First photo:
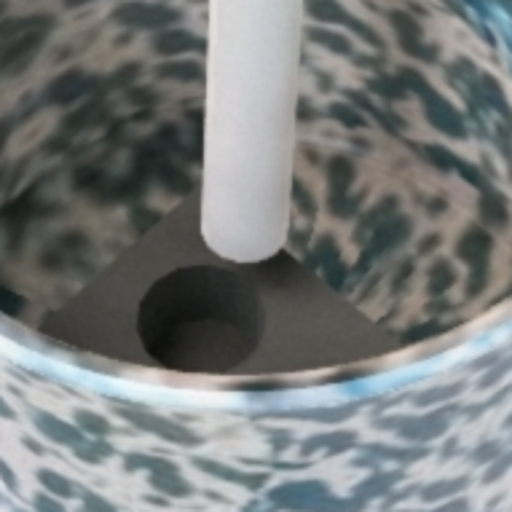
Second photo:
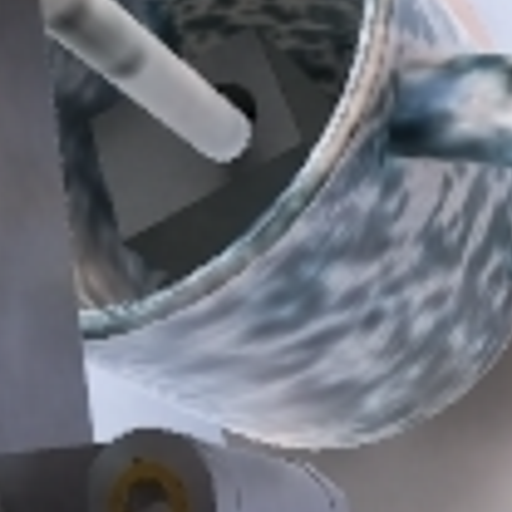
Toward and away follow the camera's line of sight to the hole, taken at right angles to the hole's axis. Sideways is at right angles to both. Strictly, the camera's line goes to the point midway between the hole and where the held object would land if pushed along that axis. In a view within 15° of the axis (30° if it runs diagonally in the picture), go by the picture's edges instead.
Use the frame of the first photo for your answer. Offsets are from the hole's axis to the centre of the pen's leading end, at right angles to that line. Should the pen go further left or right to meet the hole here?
left
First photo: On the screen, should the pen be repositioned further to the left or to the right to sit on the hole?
It should be repositioned further to the left.
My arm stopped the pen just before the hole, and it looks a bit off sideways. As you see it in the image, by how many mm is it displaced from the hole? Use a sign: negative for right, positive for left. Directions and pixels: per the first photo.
-5 mm
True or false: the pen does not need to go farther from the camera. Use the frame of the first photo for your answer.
True
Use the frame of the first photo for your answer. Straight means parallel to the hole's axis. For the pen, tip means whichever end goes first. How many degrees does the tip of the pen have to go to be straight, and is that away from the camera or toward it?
6°, away from the camera
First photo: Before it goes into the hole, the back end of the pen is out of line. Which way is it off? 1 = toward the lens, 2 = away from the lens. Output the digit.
2
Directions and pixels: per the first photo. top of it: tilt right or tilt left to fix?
left
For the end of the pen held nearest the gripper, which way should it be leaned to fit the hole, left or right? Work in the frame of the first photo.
left
